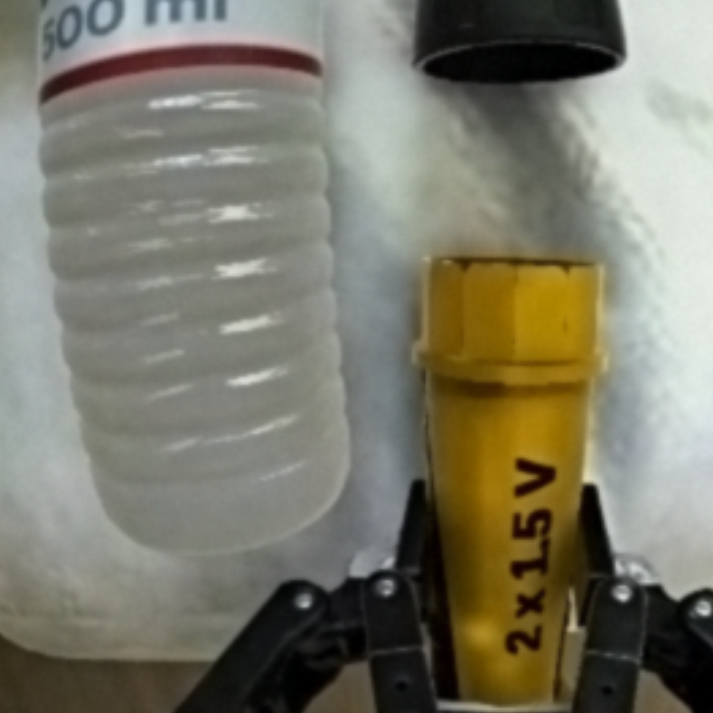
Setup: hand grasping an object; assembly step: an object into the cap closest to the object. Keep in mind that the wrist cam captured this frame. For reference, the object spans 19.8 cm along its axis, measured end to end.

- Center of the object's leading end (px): (513, 261)
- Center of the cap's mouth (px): (519, 65)
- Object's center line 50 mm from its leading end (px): (506, 449)
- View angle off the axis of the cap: 77.7°
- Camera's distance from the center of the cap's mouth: 15.4 cm
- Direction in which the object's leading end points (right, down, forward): [0.03, -0.98, -0.21]
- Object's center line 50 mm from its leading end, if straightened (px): (519, 444)
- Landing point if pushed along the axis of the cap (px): (505, 69)
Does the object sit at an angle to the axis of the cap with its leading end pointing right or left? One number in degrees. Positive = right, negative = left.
4.0
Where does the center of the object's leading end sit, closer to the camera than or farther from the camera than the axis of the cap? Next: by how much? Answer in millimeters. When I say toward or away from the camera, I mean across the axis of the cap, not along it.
Hard to tell from this view: somewhere between 7.0 mm closer and 7.0 mm farther. A closer look or another angle would help.
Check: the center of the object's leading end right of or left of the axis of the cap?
Left
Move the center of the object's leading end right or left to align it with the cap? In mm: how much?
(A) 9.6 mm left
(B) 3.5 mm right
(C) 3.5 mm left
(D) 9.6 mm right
B
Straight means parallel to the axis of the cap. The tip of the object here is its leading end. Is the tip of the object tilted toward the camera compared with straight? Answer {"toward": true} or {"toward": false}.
{"toward": false}
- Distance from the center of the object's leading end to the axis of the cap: 5.4 mm
